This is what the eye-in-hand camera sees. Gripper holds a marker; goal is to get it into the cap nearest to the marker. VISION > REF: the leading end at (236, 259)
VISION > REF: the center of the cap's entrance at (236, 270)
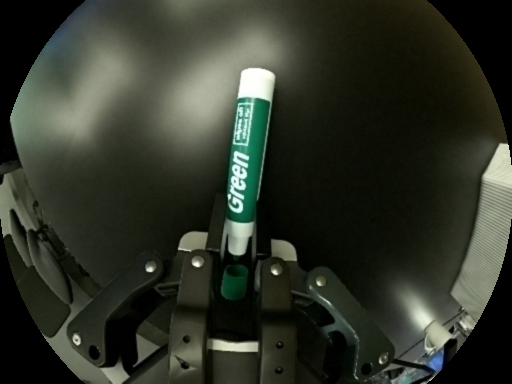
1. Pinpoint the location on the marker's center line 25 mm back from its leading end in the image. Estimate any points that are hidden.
(239, 225)
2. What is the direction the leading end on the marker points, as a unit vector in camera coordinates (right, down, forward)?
[-0.13, 0.96, 0.24]
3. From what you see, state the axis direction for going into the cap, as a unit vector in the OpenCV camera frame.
[-0.12, 0.96, 0.25]
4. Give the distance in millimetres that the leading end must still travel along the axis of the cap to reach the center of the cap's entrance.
9.7 mm
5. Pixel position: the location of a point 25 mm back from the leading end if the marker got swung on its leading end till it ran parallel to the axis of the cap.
(239, 225)
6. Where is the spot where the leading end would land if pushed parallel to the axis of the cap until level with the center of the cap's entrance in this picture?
(235, 270)
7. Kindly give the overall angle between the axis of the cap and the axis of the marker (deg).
1
